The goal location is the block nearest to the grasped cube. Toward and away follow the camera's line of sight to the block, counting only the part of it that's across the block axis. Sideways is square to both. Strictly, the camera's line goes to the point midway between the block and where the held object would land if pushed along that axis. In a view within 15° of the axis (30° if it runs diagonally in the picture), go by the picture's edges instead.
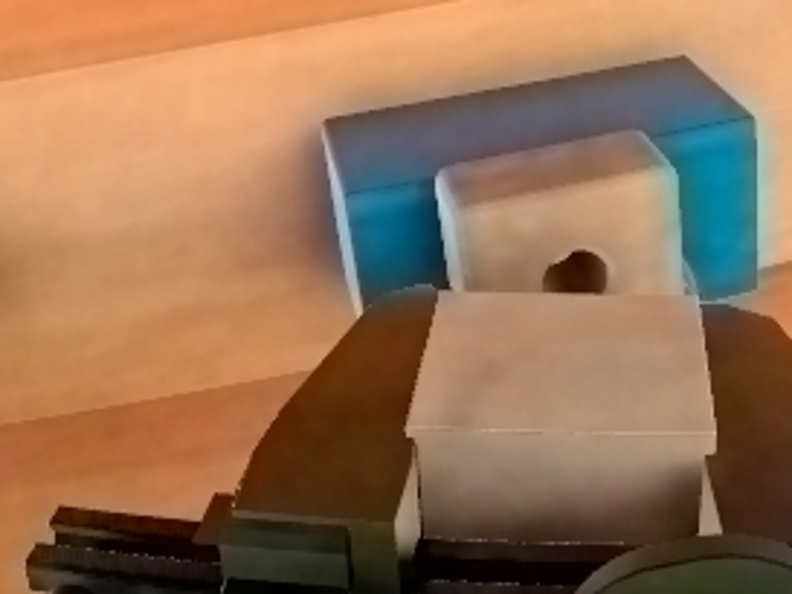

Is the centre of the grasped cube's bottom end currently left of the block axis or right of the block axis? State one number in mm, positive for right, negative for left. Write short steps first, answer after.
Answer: Leading end at [567, 398], block at [577, 285]
Gap along the axis ≈ 20.0 mm
Pushed straight on, it lands at [524, 316]
Its miss has a component of 61.3 px left
Scale that way ≈ 7.59 px/mm
Offset = 61.3 / 7.59 = 8.1 mm
Answer: -8.1

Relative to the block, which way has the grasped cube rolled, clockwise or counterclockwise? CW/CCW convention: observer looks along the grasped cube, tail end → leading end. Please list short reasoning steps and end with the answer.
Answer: Across its leading end, its midline runs from [443, 395] to [692, 400]
Matched to the block, that would run from [444, 405] to [692, 389]
So it's rolled about 6° clockwise
Answer: clockwise

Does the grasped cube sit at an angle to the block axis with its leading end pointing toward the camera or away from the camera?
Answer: away

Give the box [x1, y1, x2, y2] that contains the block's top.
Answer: [452, 163, 689, 401]

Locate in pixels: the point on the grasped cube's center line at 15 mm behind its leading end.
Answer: [563, 471]

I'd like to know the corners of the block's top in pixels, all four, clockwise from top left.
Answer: [452, 211], [680, 163], [689, 350], [479, 401]

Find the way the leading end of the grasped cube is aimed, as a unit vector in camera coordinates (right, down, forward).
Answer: [0.04, -0.27, 0.96]

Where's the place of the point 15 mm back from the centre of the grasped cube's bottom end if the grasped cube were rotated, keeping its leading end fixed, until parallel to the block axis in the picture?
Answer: [606, 472]
